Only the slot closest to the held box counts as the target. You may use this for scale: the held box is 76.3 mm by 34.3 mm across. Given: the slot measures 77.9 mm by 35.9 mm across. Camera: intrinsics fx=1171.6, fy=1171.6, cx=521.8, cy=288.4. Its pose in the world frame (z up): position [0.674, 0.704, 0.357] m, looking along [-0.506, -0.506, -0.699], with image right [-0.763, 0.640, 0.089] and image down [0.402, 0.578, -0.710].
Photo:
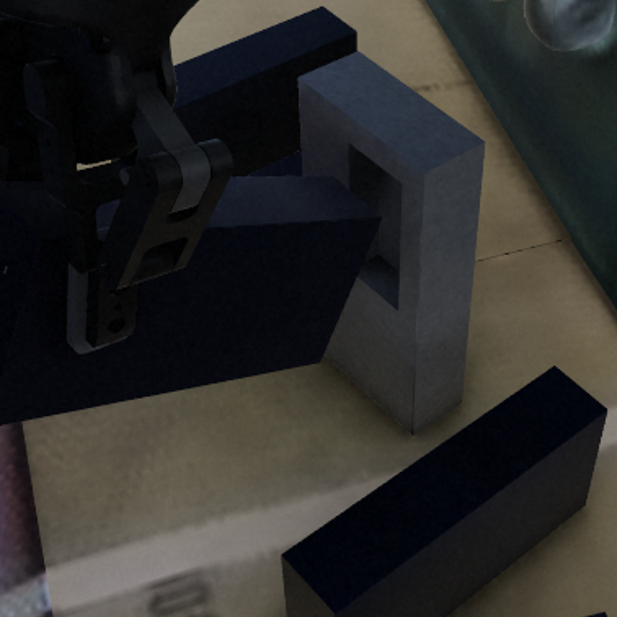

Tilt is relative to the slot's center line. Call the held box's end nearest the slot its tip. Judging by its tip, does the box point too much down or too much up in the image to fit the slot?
down
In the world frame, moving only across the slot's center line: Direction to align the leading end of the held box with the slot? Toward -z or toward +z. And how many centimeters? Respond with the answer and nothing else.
-z, 0.01 cm
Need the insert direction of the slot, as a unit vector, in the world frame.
[-1.00, -0.08, 0.00]
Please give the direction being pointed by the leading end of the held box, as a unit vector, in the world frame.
[-0.89, -0.08, -0.44]
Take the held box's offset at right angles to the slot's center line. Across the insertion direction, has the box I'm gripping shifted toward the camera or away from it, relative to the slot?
It has shifted toward the camera.
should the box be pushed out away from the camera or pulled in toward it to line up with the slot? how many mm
pushed out away from the camera, 4.8 mm
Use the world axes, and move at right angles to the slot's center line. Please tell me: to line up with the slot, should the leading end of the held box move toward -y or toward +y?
-y
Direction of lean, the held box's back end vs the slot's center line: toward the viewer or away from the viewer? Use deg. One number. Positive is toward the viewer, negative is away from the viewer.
21
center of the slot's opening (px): (374, 230)
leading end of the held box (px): (326, 270)
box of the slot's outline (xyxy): [348, 142, 402, 311]
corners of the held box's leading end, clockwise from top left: (331, 174), (383, 217), (320, 363), (273, 318)
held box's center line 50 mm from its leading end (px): (235, 280)
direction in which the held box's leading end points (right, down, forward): [0.59, -0.09, 0.80]
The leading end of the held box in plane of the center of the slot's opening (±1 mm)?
no
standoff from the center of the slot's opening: 3.31 cm
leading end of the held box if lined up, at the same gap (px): (315, 261)
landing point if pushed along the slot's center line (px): (384, 238)
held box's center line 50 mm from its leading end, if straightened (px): (228, 323)
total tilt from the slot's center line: 26 degrees
